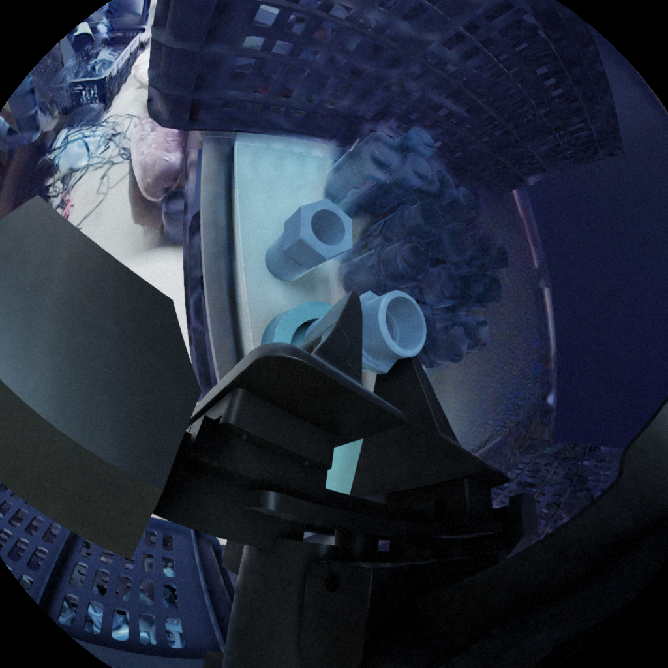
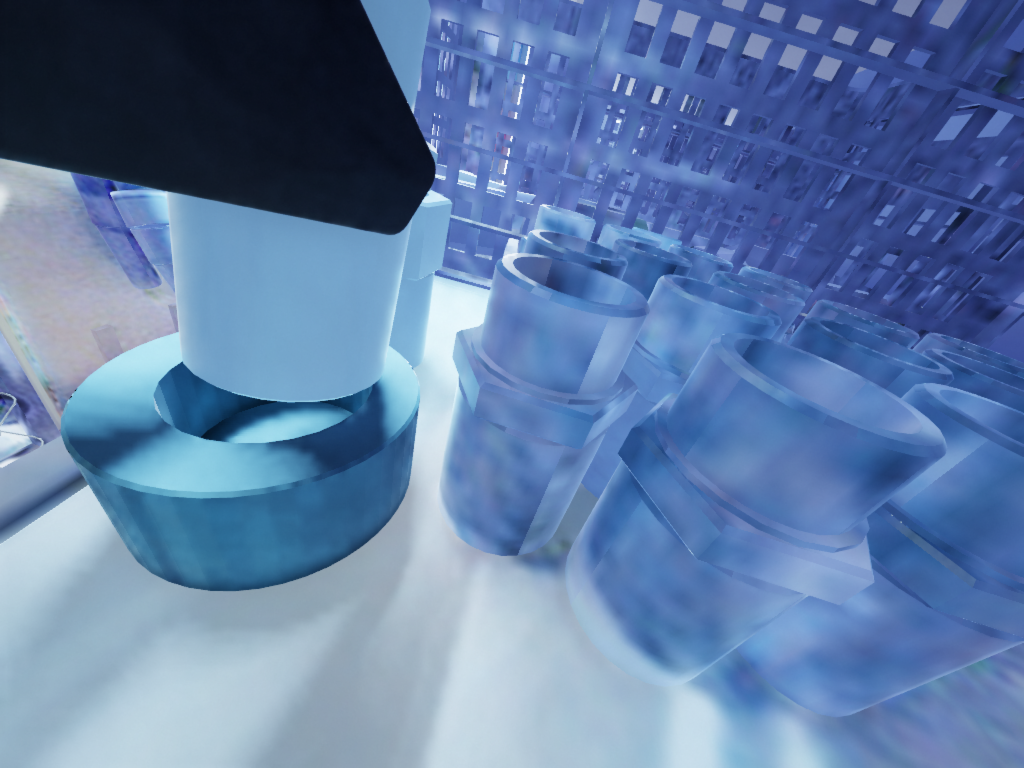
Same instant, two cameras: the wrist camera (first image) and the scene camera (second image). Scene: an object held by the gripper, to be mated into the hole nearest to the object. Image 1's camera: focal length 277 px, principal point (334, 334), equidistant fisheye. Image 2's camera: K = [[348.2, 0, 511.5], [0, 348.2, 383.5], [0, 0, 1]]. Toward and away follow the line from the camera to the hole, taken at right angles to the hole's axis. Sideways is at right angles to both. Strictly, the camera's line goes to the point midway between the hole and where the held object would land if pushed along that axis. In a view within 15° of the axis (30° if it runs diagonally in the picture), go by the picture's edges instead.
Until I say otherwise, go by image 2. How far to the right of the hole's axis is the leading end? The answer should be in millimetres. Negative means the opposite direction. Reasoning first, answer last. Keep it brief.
Leading end at (295, 358), hole at (277, 380)
Gap along the axis ≈ 5.5 mm
Pushed straight in, it lands at (298, 382)
Its miss has a component of 20.5 px right
Scale that way ≈ 6.16 px/mm
Offset = 20.5 / 6.16 = 3.3 mm
So: 3.3
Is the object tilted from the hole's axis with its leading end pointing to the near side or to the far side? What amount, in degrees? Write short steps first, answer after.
If it were straight, the object would be seen about 59° from end-on
It's seen about 62° from end-on
Its tail end leans 62 - 59 = 3° to the far side, so its leading end points to the near side
So: 3 deg to the near side
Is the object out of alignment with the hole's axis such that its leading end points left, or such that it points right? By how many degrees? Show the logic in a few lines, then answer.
Leading end at (295, 358)
20 mm back along its center line: (303, 249)
If it were straight, that would be at (284, 248)
The difference has a component of 19.5 px right
At about 7.42 px/mm, that's 19.5 / 7.42 = 2.6 mm
Its tail end leans asin(2.6 / 20) = 7° that way, so its leading end points left
So: 7 deg left
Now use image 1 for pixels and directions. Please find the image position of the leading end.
(329, 346)
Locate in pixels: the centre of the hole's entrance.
(319, 349)
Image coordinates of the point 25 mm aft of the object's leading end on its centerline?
(357, 337)
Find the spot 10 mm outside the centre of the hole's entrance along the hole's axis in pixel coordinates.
(327, 349)
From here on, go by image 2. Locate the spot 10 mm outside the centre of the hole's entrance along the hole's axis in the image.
(270, 333)
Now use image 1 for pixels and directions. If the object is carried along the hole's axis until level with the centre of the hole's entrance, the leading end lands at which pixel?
(324, 346)
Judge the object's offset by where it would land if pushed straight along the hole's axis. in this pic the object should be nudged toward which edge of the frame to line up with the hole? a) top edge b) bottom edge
b
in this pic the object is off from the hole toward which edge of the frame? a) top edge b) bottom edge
a
